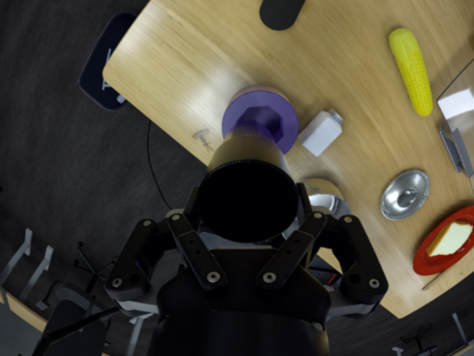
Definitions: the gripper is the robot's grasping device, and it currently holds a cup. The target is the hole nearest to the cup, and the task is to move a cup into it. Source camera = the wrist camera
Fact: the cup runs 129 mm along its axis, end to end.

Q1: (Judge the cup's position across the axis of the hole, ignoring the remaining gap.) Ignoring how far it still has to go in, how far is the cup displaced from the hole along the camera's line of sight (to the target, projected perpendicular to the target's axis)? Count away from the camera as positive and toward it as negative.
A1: +2.8 mm
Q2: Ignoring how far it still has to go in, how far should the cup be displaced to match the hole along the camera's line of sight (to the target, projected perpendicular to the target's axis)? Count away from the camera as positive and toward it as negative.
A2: -2.8 mm
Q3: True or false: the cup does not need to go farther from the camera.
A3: True
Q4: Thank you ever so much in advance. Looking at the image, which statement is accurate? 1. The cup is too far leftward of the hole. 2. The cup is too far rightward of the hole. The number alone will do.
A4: 1
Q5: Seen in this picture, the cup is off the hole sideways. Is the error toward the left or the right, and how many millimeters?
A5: Toward the left, 15.1 mm
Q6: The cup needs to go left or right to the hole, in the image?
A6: Right
